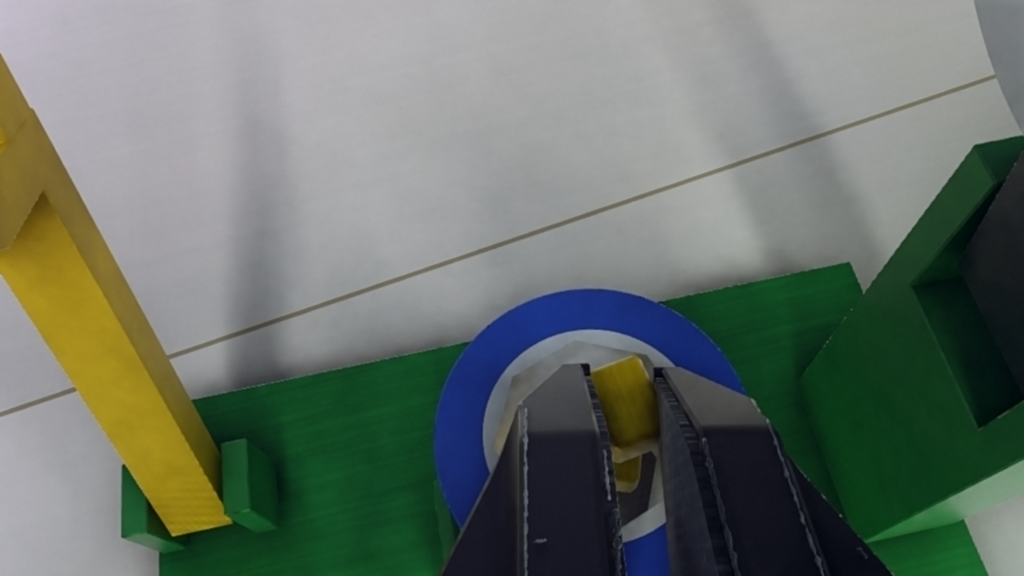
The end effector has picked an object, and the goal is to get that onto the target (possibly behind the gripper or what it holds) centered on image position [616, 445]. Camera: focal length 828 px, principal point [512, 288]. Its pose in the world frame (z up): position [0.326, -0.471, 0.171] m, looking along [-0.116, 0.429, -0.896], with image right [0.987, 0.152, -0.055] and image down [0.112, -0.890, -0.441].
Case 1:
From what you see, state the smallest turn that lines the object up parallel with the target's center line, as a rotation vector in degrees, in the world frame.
[0, 0, 0]

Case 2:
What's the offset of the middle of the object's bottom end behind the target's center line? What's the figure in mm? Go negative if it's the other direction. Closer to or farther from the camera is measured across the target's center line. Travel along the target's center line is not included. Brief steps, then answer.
Bottom at [622, 418], target at [616, 445]
Gap along the axis ≈ 20.4 mm
Pushed straight on, it lands at [614, 458]
Its miss has a component of 13.5 px toward the viewer
Scale that way ≈ 6.28 px/mm
Offset = 13.5 / 6.28 = 2.1 mm
Final answer: -2.1

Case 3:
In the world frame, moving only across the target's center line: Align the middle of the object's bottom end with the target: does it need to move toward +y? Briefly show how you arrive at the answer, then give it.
Move to the right ≈ 0.0 mm, along [0.99, -0.11, 0.00]
Move away from the viewer ≈ 2.2 mm, along [0.11, 0.99, 0.00]
y: 0.0 × -0.11 + 2.2 × 0.99 = 2.2 mm
Final answer: yes

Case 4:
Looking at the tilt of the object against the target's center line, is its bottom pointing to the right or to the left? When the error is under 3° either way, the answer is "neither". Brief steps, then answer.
Bottom at [622, 418]
10 mm back along its center line: [628, 394]
If it were straight, that would be at [628, 394]
The difference has a component of 0.1 px to the right
At about 8.29 px/mm, that's 0.1 / 8.29 = 0.0 mm
Its upper end leans asin(0.0 / 10) = 0° that way
Final answer: neither

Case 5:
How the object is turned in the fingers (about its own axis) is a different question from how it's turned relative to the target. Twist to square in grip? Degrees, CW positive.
+20°

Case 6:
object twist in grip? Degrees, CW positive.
-20°

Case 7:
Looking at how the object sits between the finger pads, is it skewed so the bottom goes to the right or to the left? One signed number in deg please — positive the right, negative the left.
0

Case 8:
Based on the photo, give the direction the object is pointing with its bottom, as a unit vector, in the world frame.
[0.00, 0.00, -1.00]

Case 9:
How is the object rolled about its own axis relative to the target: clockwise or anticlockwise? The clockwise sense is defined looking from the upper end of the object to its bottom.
anticlockwise

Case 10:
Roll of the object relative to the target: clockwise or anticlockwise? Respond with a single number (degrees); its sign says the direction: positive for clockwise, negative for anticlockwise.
-29
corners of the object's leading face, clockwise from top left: [579, 392], [633, 372], [668, 445], [611, 467]
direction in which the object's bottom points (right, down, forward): [0.05, 0.44, 0.89]
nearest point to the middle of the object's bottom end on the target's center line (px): [625, 403]
